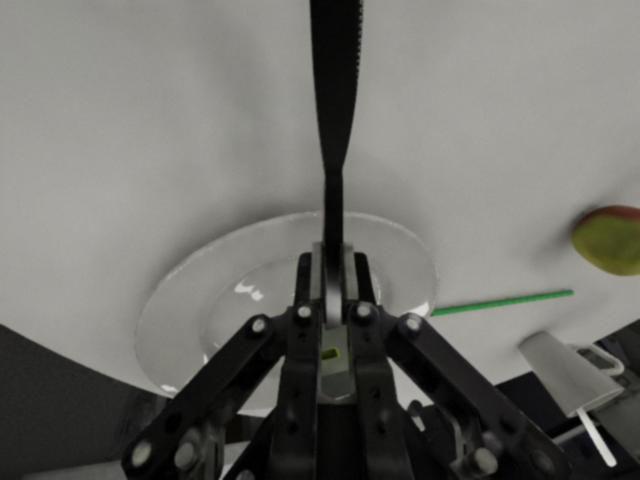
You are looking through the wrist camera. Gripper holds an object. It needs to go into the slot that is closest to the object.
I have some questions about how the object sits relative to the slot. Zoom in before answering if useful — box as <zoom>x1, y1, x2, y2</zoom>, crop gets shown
<zoom>280, 280, 380, 380</zoom>
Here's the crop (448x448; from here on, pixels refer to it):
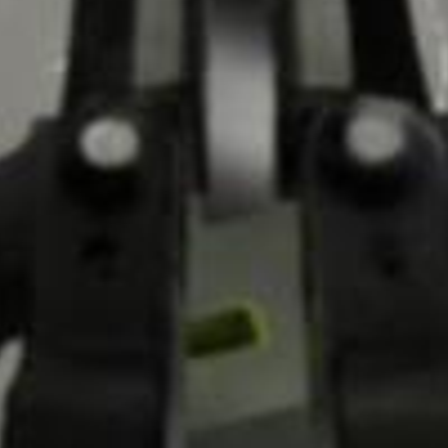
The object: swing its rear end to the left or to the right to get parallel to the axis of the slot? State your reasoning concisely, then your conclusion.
Leading end at (233, 212)
30 mm back along its center line: (234, 82)
If it were straight, that would be at (259, 81)
The difference has a component of 24.7 px to the left
At about 7.22 px/mm, that's 24.7 / 7.22 = 3.4 mm
Its rear end leans asin(3.4 / 30) = 7° that way, so its leading end points to the right
Answer: Right
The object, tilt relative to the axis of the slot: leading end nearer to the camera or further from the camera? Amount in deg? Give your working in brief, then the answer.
Leading end at (233, 212)
30 mm back along its center line: (234, 82)
If it were straight, that would be at (259, 81)
The difference has a component of 6.2 px nearer to the camera
At about 5.43 px/mm, that's 6.2 / 5.43 = 1.1 mm
Its rear end leans asin(1.1 / 30) = 2° that way, so its leading end points further from the camera
Answer: Further, 2°
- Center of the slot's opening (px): (210, 334)
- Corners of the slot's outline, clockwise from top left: (160, 324), (246, 305), (260, 344), (172, 364)
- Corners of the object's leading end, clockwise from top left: (196, 211), (265, 195), (271, 212), (201, 228)
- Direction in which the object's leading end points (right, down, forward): [0.03, 0.80, 0.60]
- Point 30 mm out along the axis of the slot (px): (231, 229)
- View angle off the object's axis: 35°
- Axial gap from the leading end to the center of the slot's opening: 34.4 mm
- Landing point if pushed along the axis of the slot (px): (209, 333)
